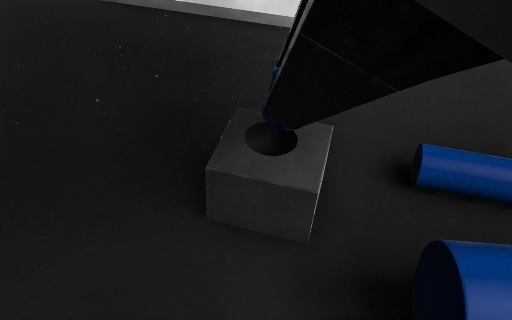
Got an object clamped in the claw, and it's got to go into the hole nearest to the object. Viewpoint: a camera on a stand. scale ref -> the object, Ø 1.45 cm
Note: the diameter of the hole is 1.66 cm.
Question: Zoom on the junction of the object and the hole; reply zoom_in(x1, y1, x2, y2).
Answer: zoom_in(220, 70, 340, 190)
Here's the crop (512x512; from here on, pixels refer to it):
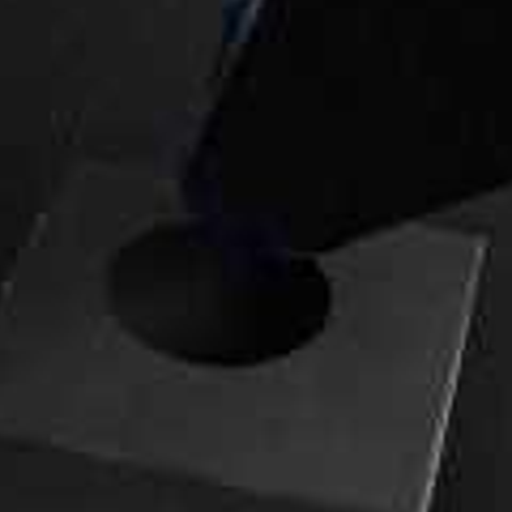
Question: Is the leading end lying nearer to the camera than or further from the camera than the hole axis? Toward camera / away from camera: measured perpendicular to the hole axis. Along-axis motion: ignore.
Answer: further
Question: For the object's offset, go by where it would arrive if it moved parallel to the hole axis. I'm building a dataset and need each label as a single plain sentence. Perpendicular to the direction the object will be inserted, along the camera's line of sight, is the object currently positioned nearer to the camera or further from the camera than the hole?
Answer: It is positioned further from the camera.
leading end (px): (272, 197)
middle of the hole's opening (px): (218, 290)
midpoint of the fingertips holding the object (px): (272, 156)
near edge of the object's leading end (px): (266, 259)
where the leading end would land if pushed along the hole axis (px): (267, 236)
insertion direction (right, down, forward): [-0.06, 0.74, 0.67]
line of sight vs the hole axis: 51°
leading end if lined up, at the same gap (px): (221, 251)
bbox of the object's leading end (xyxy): [176, 137, 367, 262]
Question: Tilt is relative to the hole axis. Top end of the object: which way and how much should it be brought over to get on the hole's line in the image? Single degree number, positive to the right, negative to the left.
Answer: -8°
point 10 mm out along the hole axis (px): (229, 178)
